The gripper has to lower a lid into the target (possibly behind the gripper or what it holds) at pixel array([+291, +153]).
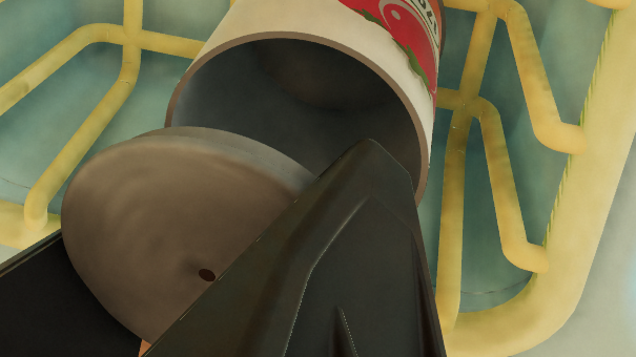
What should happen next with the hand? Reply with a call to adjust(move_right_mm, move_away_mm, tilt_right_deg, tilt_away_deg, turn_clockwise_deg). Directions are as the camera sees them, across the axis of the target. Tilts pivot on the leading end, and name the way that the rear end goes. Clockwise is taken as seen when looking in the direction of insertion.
adjust(4.8, -3.7, 1, -9, 0)
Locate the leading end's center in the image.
(224,237)
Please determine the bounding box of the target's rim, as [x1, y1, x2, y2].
[170, 38, 421, 255]
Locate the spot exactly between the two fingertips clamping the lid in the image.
(239,188)
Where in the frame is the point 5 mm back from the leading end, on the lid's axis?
(213,262)
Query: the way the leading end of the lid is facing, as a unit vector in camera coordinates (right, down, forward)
[0.31, -0.55, 0.78]
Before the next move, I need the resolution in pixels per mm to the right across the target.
6.1
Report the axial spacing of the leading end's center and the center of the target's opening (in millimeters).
21 mm
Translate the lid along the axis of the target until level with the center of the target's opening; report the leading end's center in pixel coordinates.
(258,159)
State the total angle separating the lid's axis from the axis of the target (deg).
10 degrees
